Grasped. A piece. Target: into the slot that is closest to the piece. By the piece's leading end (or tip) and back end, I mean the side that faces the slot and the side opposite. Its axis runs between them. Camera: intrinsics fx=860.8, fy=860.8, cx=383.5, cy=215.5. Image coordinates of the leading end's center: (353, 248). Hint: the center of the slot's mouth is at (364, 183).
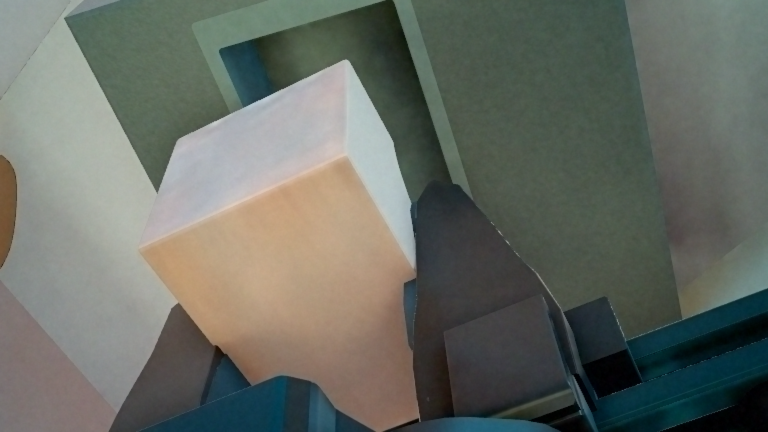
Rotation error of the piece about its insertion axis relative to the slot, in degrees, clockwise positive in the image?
-8
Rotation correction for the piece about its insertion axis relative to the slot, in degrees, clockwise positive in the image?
+8
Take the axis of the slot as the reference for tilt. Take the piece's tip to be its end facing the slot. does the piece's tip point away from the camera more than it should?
yes
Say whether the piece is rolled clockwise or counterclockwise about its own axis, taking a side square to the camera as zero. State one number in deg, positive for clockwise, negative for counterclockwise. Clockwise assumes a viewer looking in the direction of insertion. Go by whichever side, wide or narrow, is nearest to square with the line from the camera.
-27
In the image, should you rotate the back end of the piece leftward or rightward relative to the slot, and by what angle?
Leftward, 6°
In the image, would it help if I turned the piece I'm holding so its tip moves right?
Yes
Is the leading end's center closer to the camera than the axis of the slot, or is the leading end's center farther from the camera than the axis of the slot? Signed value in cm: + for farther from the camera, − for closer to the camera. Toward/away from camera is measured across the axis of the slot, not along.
0.3
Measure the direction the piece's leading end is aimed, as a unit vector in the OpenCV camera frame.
[-0.04, -0.54, 0.84]
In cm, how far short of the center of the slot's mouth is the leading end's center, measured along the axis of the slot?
1.6 cm
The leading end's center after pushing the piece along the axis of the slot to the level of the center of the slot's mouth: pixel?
(363, 196)
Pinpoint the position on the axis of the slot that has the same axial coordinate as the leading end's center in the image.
(354, 234)
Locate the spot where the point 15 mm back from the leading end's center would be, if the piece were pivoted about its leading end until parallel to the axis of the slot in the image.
(342, 306)
